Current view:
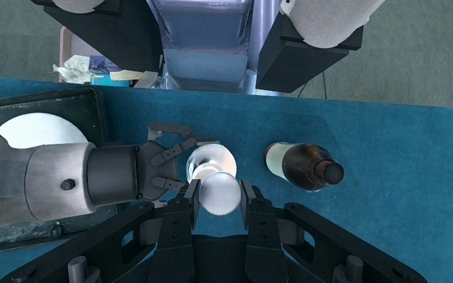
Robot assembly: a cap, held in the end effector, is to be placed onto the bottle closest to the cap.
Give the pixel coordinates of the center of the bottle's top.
x=208, y=183
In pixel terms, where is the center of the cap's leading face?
x=220, y=189
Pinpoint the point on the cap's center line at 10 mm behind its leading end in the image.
x=220, y=192
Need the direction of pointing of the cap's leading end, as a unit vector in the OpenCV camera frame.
[-0.03, -0.01, 1.00]
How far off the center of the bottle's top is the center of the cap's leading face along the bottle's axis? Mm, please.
Hard to tell from nearly end-on: about 0 to 15 mm. A side view would settle it.
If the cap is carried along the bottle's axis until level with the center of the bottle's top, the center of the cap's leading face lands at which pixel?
x=220, y=188
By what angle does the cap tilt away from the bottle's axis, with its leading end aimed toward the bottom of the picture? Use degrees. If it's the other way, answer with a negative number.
-1
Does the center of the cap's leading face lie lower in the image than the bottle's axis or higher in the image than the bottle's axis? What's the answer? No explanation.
lower
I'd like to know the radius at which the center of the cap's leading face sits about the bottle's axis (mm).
11 mm
